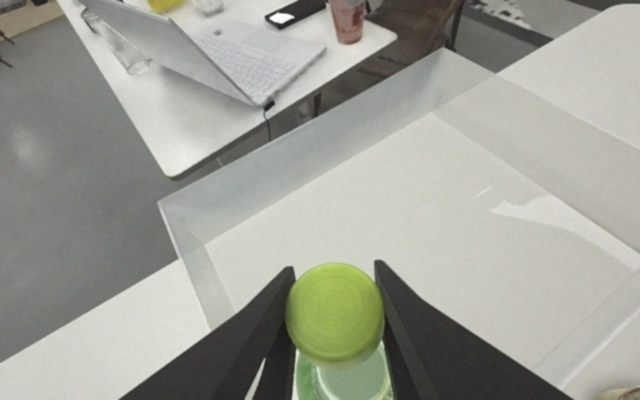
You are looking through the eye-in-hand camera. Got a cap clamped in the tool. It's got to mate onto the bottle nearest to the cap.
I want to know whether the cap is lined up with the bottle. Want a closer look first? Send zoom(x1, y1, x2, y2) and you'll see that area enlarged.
zoom(270, 210, 460, 400)
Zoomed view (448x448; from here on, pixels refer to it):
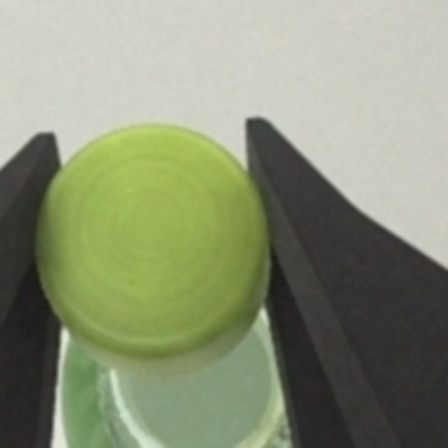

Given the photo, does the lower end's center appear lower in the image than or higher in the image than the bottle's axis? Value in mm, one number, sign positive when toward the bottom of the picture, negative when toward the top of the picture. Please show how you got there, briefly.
Lower end at [156, 256], bottle at [194, 359]
Gap along the axis ≈ 26.6 mm
Pushed straight on, it lands at [170, 294]
Its miss has a component of 65.7 px toward the top of the picture
Scale that way ≈ 6.74 px/mm
Offset = 65.7 / 6.74 = 9.7 mm
Answer: -9.7

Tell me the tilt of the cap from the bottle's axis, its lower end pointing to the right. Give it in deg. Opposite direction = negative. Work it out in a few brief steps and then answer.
Lower end at [156, 256]
10 mm back along its center line: [149, 230]
If it were straight, that would be at [150, 237]
The difference has a component of 0.1 px to the left
At about 7.9 px/mm, that's 0.1 / 7.9 = 0.0 mm
Its top leans asin(0.0 / 10) = 0° that way
Answer: 0

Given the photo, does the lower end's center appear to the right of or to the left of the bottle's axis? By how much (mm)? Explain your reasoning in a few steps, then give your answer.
Lower end at [156, 256], bottle at [194, 359]
Gap along the axis ≈ 26.6 mm
Pushed straight on, it lands at [170, 294]
Its miss has a component of 21.1 px to the left
Scale that way ≈ 6.12 px/mm
Offset = 21.1 / 6.12 = 3.4 mm
Answer: 3.4 mm left

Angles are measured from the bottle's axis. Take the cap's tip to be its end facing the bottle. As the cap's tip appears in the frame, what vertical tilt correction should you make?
Tip tilted up

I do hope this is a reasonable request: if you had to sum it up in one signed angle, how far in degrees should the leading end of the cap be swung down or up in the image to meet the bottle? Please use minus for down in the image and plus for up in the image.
+5°

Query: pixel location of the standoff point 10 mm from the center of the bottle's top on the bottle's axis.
[191, 351]

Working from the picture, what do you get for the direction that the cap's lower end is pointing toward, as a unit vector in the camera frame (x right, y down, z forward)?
[0.13, 0.63, 0.76]

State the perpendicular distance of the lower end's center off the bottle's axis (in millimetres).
10.3
